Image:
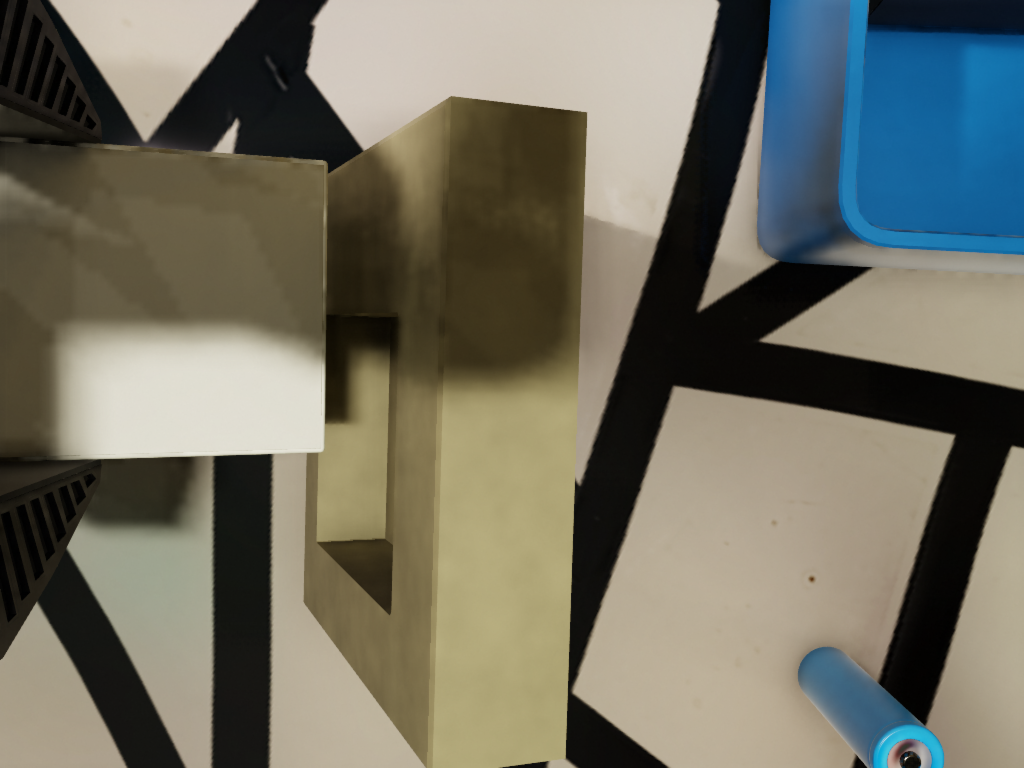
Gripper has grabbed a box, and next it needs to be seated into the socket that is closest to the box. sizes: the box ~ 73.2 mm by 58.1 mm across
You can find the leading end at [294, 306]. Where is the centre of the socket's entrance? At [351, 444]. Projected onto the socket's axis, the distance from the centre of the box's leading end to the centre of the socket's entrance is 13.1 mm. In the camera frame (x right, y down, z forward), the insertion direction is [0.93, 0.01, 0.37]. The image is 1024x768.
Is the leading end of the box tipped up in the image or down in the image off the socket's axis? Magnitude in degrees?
up, 1 degree
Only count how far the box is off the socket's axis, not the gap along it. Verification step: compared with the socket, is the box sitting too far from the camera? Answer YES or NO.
YES
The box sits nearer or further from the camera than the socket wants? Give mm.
Further, 3 mm.
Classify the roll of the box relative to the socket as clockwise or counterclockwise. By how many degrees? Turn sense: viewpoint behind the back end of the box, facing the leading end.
clockwise, 1 degree
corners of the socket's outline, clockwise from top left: [321, 314], [398, 312], [391, 617], [316, 542]
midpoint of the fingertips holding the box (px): [39, 301]
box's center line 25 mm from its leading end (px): [180, 303]
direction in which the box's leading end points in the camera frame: [0.93, -0.01, 0.38]
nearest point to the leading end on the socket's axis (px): [294, 445]
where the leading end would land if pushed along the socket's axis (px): [350, 308]
